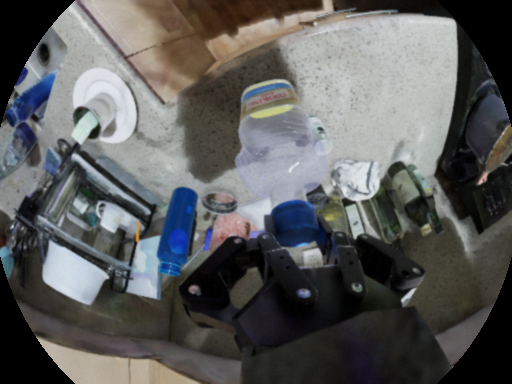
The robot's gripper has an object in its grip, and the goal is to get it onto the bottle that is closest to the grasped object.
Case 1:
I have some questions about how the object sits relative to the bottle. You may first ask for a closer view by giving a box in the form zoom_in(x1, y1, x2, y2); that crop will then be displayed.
zoom_in(240, 150, 340, 250)
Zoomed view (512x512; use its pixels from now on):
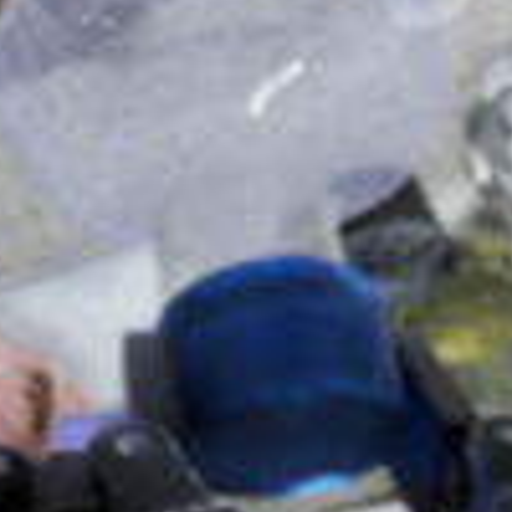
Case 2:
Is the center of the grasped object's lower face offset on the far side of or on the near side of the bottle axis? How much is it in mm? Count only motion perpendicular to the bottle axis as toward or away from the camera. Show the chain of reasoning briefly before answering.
Leading end at (268, 320), bottle at (253, 297)
Gap along the axis ≈ 7.6 mm
Pushed straight on, it lands at (263, 285)
Its miss has a component of 10.8 px to the near side
Scale that way ≈ 2.88 px/mm
Offset = 10.8 / 2.88 = 3.8 mm
So: Near side, 3.8 mm
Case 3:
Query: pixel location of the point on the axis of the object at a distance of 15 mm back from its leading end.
(278, 394)
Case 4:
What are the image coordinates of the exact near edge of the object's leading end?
(259, 254)
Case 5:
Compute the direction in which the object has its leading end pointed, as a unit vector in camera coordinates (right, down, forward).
[-0.02, -0.78, 0.62]
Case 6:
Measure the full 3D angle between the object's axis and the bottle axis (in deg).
1°
